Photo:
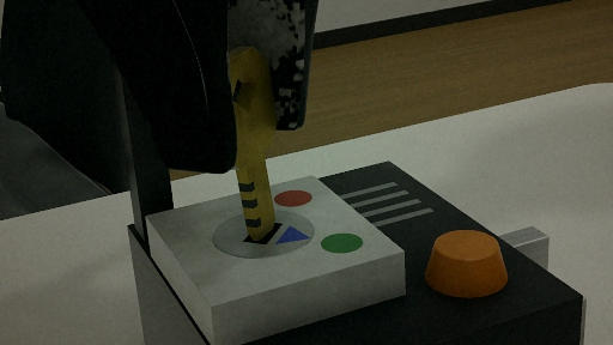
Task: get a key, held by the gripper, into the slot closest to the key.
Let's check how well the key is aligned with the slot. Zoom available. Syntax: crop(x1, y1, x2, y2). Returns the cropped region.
crop(190, 130, 340, 280)
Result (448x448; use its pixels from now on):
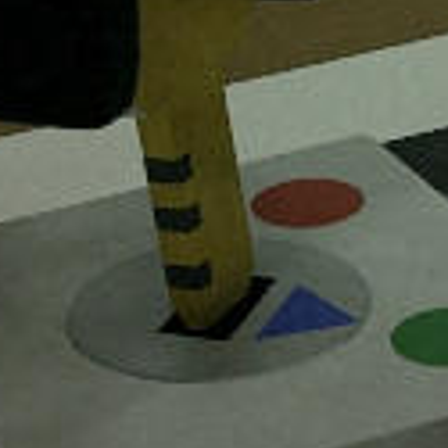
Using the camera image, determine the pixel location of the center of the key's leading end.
(218, 312)
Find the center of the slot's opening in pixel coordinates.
(218, 305)
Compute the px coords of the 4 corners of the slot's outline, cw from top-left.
(213, 274), (270, 280), (223, 337), (165, 330)
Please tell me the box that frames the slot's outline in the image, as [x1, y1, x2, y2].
[165, 274, 270, 337]
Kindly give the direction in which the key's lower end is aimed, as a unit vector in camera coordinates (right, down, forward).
[0.15, 0.91, 0.38]
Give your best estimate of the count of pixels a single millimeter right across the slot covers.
10.3
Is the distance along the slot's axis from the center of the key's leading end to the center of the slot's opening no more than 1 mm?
Yes
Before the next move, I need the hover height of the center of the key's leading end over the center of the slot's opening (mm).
0.4
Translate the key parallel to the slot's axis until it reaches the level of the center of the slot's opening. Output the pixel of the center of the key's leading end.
(218, 316)
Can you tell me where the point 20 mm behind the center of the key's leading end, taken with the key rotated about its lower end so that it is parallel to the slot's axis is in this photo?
(201, 123)
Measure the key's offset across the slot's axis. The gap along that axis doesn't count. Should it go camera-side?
No.
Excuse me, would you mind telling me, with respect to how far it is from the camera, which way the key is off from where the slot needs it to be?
Too near the camera
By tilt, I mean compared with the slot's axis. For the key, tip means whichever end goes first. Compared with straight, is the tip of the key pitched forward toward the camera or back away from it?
The tip is pitched forward toward the camera.
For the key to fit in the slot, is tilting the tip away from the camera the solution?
Yes
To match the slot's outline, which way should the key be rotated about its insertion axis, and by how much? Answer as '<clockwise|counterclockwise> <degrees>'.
counterclockwise 8
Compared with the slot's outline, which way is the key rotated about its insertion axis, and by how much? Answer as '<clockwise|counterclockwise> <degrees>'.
clockwise 8
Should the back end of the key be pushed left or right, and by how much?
Right, 5°
